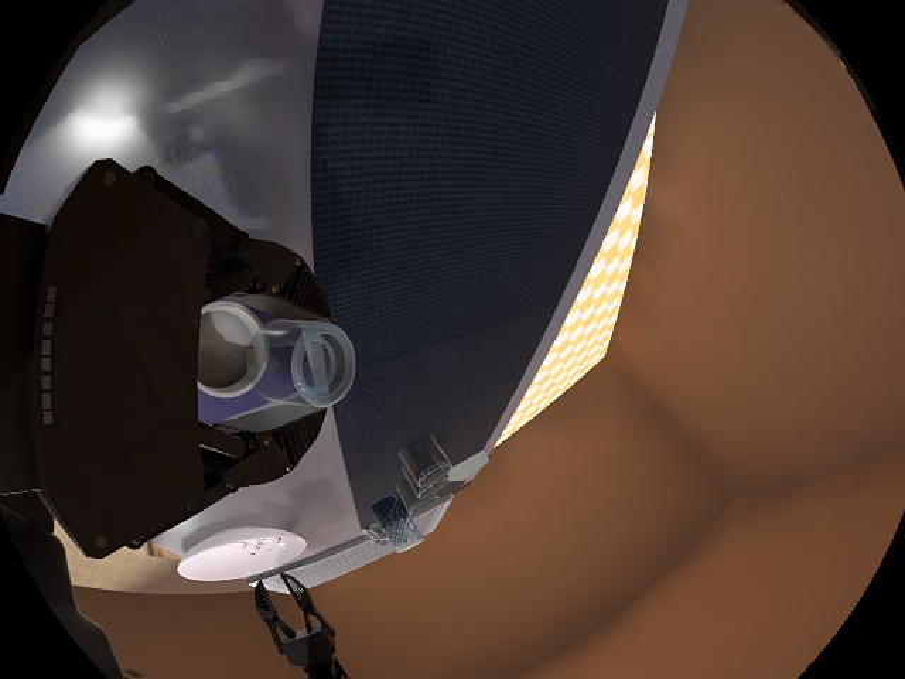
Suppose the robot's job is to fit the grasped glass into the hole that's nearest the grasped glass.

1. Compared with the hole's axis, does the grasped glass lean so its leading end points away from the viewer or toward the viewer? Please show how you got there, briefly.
Leading end at (281, 361)
30 mm back along its center line: (312, 364)
If it were straight, that would be at (301, 363)
The difference has a component of 11.4 px away from the viewer
At about 1.66 px/mm, that's 11.4 / 1.66 = 6.9 mm
Its rear end leans asin(6.9 / 30) = 13° that way, so its leading end points toward the viewer
=> toward

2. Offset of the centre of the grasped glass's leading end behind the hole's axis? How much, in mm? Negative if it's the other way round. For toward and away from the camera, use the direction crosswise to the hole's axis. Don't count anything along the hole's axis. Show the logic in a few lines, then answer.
Leading end at (281, 361), hole at (226, 349)
Gap along the axis ≈ 10.3 mm
Pushed straight in, it lands at (276, 360)
Its miss has a component of 50.7 px away from the viewer
Scale that way ≈ 1.51 px/mm
Offset = 50.7 / 1.51 = 33.6 mm
=> 33.6
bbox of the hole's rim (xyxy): [185, 305, 264, 393]
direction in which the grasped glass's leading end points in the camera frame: [-0.89, -0.01, 0.45]
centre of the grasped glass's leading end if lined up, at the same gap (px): (229, 350)
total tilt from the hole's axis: 13°
